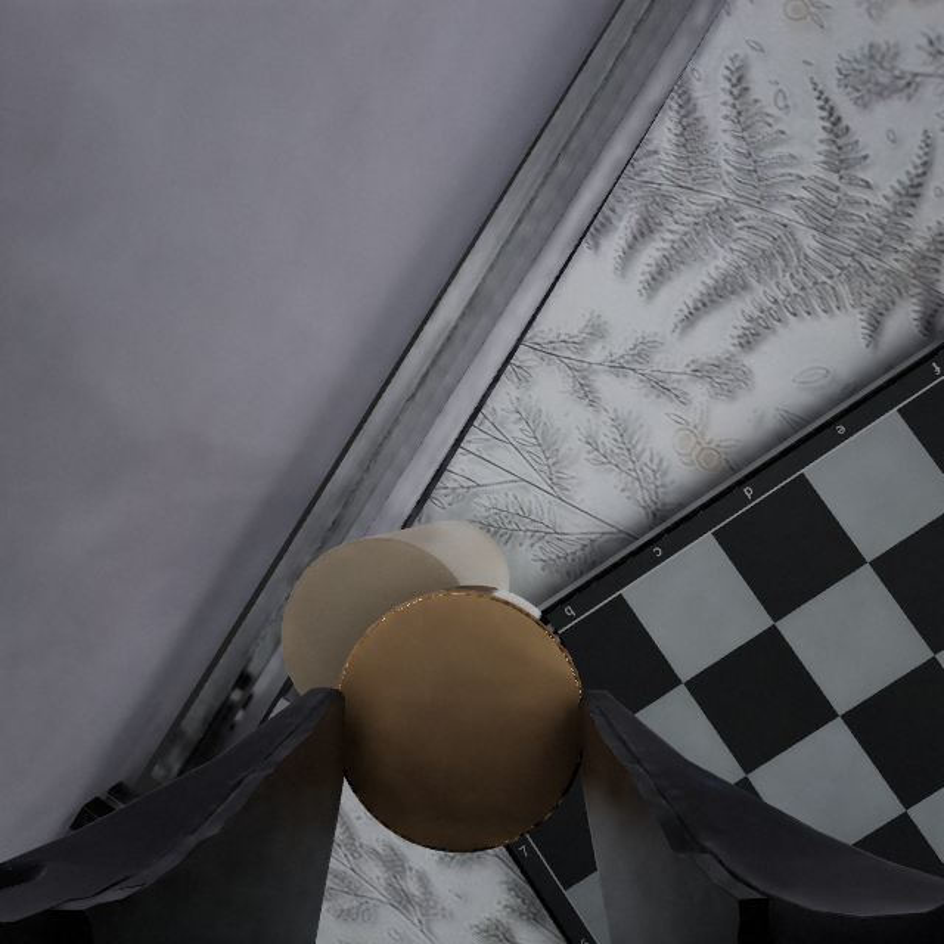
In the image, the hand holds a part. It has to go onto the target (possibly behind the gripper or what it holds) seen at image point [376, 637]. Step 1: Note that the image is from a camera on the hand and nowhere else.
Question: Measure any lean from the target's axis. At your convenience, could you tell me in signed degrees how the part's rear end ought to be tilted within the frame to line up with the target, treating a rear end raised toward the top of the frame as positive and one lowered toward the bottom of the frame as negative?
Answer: -5°

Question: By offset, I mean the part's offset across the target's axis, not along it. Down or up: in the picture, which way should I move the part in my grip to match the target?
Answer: up

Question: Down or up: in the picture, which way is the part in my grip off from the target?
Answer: down

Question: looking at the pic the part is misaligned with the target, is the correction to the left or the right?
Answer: to the left

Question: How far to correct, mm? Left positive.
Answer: 21 mm

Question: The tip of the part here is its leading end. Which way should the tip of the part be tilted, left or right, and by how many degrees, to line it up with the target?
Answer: Right, 2 degrees
